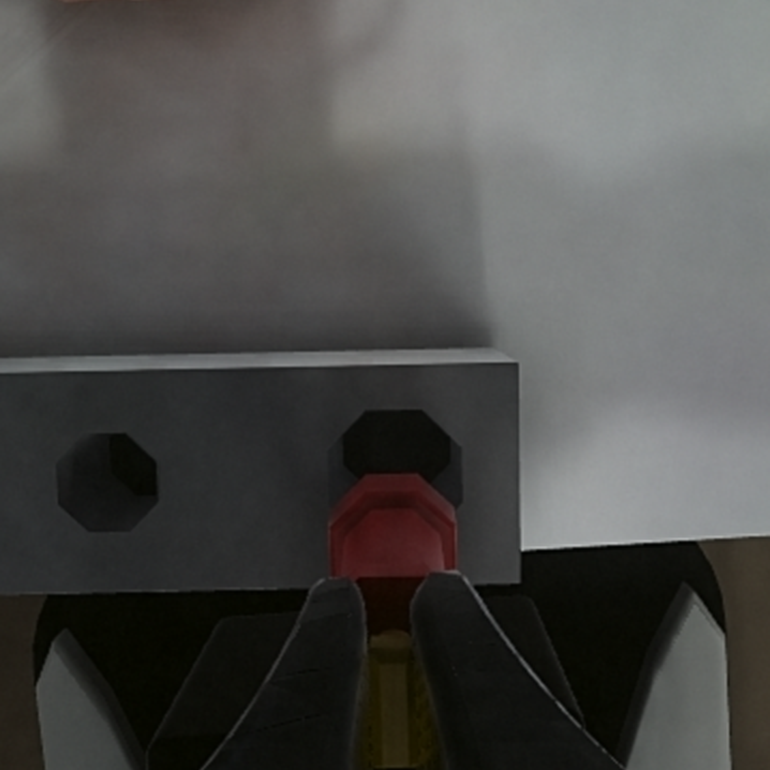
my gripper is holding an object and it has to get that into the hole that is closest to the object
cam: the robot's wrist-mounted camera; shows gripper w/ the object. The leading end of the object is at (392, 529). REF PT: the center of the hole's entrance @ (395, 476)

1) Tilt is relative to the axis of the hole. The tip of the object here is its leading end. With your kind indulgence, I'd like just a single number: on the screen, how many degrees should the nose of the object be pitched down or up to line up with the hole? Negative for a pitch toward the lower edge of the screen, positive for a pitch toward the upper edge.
-8°

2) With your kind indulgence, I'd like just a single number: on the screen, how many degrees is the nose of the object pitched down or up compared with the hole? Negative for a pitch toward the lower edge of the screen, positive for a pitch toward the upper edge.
+8°

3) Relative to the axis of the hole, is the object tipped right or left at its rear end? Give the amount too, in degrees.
1 degree right

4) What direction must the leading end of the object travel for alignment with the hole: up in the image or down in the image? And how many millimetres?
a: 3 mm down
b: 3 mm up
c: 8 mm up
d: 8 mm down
c

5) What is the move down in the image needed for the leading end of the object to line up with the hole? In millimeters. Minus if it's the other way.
-8
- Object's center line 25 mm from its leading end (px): (393, 596)
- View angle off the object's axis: 21 degrees
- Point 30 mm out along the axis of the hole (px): (393, 517)
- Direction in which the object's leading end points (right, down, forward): [-0.02, -0.25, 0.97]

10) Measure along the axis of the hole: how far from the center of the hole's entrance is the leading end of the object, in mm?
Hard to tell when looking along the axis: roughly 0 to 11 mm. A side view would settle it.
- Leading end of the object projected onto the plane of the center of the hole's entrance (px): (393, 524)
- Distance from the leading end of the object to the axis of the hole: 8 mm
